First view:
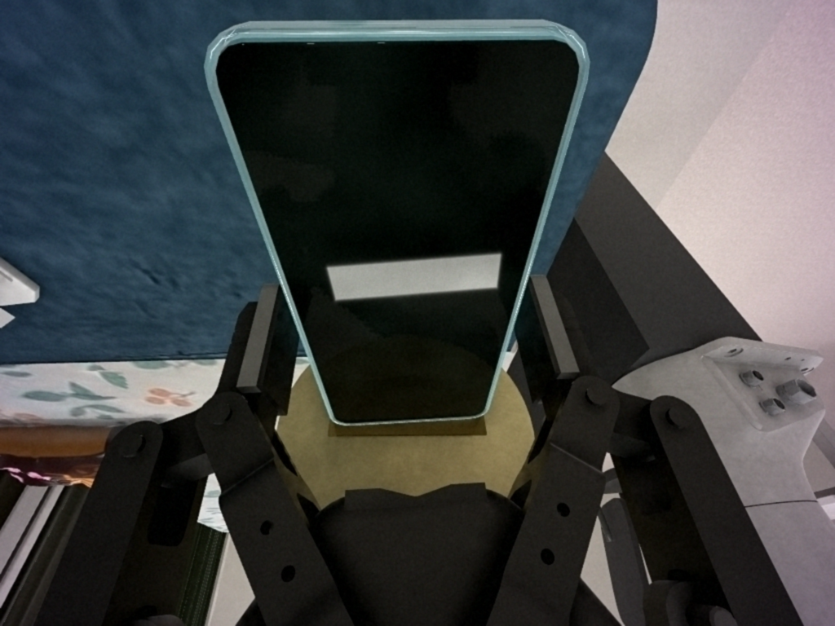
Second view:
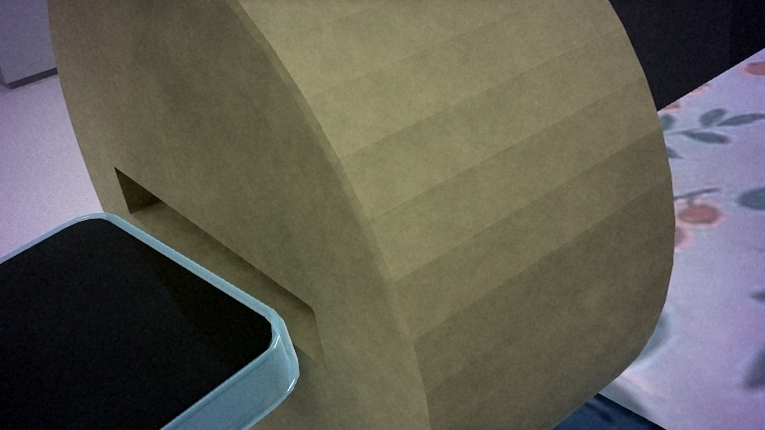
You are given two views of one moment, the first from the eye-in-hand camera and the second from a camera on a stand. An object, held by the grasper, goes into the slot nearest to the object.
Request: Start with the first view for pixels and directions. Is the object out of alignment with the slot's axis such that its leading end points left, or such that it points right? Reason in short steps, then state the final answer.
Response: Leading end at (410, 413)
50 mm back along its center line: (408, 353)
If it were straight, that would be at (417, 361)
The difference has a component of 10.3 px left
At about 2.51 px/mm, that's 10.3 / 2.51 = 4.1 mm
Its rear end leans asin(4.1 / 50) = 5° that way, so its leading end points right
Final answer: Right
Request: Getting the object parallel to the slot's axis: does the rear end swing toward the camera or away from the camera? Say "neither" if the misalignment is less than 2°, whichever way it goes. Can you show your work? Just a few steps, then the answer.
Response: Leading end at (410, 413)
50 mm back along its center line: (408, 353)
If it were straight, that would be at (417, 361)
The difference has a component of 6.8 px away from the camera
At about 2.13 px/mm, that's 6.8 / 2.13 = 3.2 mm
Its rear end leans asin(3.2 / 50) = 4° that way, so its leading end points toward the camera
Final answer: Toward
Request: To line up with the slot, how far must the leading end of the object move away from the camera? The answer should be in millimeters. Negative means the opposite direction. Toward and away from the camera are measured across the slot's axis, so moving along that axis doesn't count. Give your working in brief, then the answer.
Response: The first view: leading end at (410, 413), slot at (408, 423)
The second view: leading end at (193, 275), slot at (203, 251)
Let g be the gap along the axis, d the offset away from the first view's camera, and s the offset to the right in the first view
s ≈ 0.1 mm
In the first view it looks 5.0 mm out along the axis: 0.38 g + 0.93 d = 5.0
In the second view it looks 3.6 mm out along the axis: 0.96 g + 0.19 d + 0.22 s = 3.6
Solving: g = 2.9 mm, d = 4.2 mm
Final answer: -4.2
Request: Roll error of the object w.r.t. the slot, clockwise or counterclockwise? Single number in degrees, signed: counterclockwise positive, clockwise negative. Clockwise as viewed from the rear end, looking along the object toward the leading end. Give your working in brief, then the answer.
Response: Across its leading end, its midline runs from (342, 417) to (476, 409)
Matched to the slot, that would run from (342, 415) to (476, 411)
So it's rolled about 1° counterclockwise
Final answer: 1
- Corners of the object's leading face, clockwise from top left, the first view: (343, 408), (474, 401), (478, 418), (341, 426)
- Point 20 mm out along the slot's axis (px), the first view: (410, 406)
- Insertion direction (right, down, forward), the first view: [-0.08, 0.64, 0.77]
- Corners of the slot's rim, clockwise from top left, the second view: (113, 166), (313, 308), (327, 370), (129, 214)
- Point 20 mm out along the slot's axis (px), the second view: (104, 300)
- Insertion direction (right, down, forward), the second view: [0.77, -0.41, 0.49]
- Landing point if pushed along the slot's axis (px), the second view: (206, 268)
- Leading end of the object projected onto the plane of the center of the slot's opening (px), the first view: (409, 416)
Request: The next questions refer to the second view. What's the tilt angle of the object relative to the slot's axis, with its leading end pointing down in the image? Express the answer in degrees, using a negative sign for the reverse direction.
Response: -6
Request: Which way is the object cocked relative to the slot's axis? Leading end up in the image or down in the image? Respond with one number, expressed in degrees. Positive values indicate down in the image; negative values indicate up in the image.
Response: -6
